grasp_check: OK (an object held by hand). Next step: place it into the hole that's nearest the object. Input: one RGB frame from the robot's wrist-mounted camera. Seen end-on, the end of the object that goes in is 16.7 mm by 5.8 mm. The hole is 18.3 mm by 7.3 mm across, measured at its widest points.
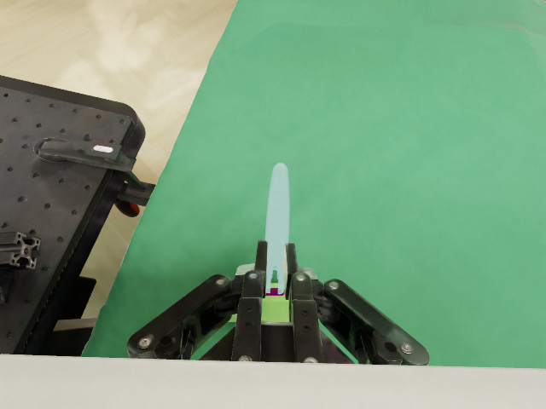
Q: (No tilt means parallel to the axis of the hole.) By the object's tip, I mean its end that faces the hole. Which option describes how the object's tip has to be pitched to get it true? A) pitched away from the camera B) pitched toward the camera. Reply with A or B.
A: A
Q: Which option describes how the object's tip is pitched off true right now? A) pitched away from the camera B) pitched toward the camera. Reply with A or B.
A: B
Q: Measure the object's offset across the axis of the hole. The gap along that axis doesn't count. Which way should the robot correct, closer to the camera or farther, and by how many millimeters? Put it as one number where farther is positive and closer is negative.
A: +6.2 mm
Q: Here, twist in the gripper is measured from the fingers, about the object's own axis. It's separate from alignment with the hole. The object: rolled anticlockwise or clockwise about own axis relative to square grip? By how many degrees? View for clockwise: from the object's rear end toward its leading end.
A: 4 degrees clockwise
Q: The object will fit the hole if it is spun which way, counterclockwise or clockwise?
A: counterclockwise
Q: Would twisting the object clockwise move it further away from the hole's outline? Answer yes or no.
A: Yes
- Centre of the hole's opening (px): [273, 291]
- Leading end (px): [274, 290]
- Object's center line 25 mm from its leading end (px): [275, 268]
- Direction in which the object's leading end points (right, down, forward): [-0.03, 0.85, 0.52]
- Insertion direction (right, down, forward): [-0.03, 0.76, 0.65]
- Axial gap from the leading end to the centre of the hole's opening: 11.1 mm
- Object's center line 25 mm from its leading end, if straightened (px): [275, 272]
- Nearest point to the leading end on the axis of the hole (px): [274, 284]
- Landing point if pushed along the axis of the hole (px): [273, 298]
